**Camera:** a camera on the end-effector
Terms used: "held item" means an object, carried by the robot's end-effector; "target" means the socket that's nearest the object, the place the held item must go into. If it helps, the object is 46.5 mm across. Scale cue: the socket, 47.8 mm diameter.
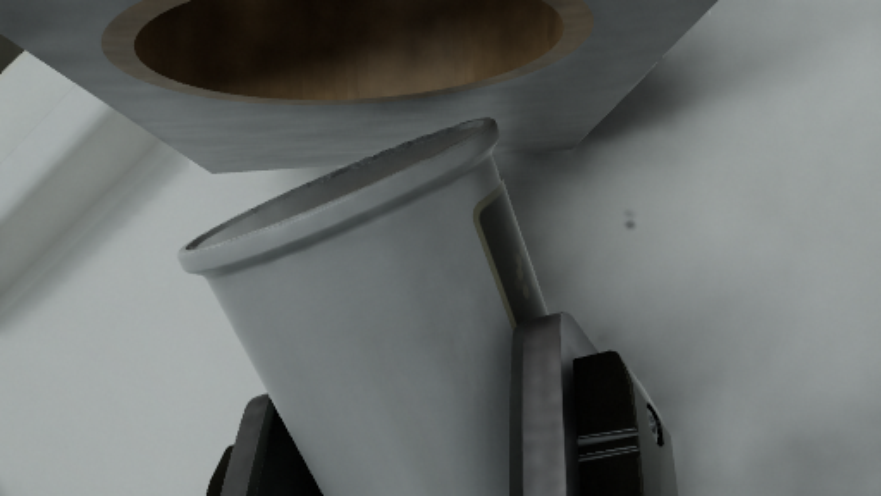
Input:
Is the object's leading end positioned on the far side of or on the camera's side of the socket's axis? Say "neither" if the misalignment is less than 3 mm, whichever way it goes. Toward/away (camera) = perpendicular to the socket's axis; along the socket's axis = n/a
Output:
far side
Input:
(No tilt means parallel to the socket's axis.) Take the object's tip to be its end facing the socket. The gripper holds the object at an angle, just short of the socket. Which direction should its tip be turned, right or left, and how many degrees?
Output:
Right, 20 degrees
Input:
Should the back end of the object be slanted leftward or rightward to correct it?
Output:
It should be slanted leftward.
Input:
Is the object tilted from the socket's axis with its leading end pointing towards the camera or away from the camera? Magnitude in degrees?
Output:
towards, 13°
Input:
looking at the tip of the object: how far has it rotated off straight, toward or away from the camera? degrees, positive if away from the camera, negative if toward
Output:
-13°
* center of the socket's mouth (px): (353, 50)
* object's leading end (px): (335, 182)
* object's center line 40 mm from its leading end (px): (446, 436)
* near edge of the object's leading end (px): (349, 193)
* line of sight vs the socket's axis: 74°
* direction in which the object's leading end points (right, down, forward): [-0.38, -0.91, -0.19]
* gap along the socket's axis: 12 mm
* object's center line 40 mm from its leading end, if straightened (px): (355, 478)
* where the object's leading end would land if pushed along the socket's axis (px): (330, 96)
